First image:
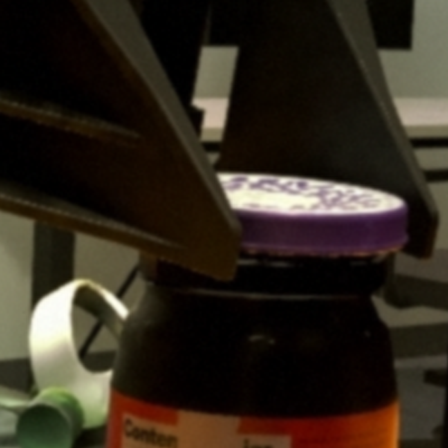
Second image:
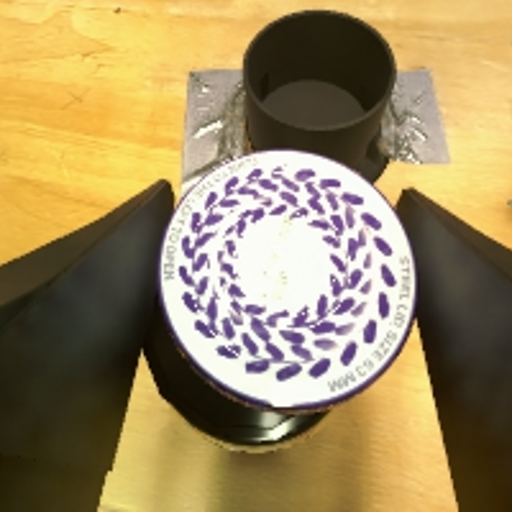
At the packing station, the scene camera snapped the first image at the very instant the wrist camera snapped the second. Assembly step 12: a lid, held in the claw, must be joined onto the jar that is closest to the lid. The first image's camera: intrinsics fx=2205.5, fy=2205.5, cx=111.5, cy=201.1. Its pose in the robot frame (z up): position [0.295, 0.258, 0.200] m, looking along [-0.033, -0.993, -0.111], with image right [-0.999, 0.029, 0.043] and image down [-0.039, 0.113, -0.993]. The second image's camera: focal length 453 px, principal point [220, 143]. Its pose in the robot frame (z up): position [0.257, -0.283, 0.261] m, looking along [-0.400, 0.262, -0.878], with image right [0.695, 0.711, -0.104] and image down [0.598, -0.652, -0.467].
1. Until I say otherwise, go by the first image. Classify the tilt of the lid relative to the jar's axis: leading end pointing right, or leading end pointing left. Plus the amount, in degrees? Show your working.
Leading end at [266, 231]
10 mm back along its center line: [269, 189]
If it were straight, that would be at [269, 189]
The difference has a component of 1.0 px right
At about 4.23 px/mm, that's 1.0 / 4.23 = 0.2 mm
Its rear end leans asin(0.2 / 10) = 1° that way, so its leading end points left
Final answer: left, 1 deg
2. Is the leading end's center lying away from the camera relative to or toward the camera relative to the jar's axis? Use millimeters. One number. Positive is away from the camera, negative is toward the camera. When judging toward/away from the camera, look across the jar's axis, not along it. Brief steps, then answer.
Leading end at [266, 231], jar at [263, 248]
Gap along the axis ≈ 6.0 mm
Pushed straight on, it lands at [265, 256]
Its miss has a component of 7.6 px toward the camera
Scale that way ≈ 0.54 px/mm
Offset = 7.6 / 0.54 = 14.1 mm
Final answer: -14.1
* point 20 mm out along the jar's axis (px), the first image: [267, 167]
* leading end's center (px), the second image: [282, 269]
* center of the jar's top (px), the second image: [245, 309]
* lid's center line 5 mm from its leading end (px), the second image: [282, 264]
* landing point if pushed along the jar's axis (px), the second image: [282, 274]
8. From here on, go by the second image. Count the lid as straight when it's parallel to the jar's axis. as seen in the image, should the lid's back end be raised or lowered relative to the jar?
it should be lowered.
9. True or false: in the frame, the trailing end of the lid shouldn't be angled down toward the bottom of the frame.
False
